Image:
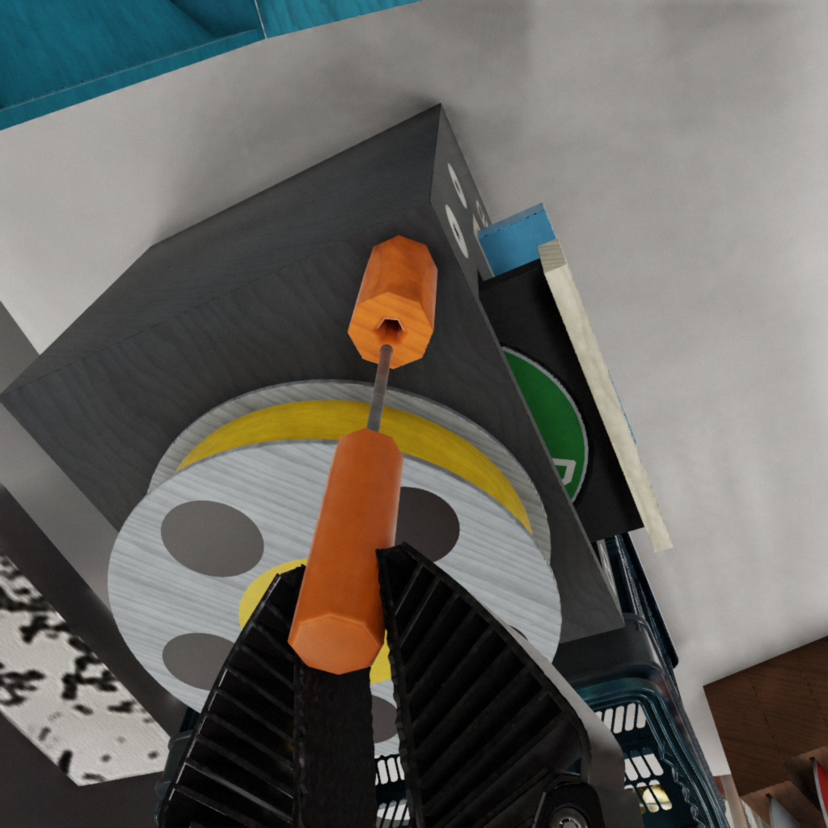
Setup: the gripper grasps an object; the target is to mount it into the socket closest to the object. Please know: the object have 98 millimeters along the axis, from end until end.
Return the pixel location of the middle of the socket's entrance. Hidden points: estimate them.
[390, 331]
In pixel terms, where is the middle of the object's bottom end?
[387, 347]
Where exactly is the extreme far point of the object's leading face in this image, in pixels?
[386, 353]
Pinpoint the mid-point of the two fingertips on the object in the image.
[371, 588]
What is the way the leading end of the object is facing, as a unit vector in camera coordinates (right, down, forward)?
[0.05, -0.55, 0.83]
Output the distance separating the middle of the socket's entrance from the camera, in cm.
19.9 cm
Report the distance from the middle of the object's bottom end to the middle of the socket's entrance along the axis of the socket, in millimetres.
7 mm
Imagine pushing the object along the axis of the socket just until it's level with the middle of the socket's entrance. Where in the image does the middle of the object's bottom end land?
[389, 336]
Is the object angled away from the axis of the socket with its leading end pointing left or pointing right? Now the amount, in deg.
0°
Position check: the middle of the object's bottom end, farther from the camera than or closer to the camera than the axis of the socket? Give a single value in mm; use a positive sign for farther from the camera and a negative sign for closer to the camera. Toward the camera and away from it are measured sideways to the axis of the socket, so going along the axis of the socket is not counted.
2
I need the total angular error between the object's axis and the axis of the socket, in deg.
0°
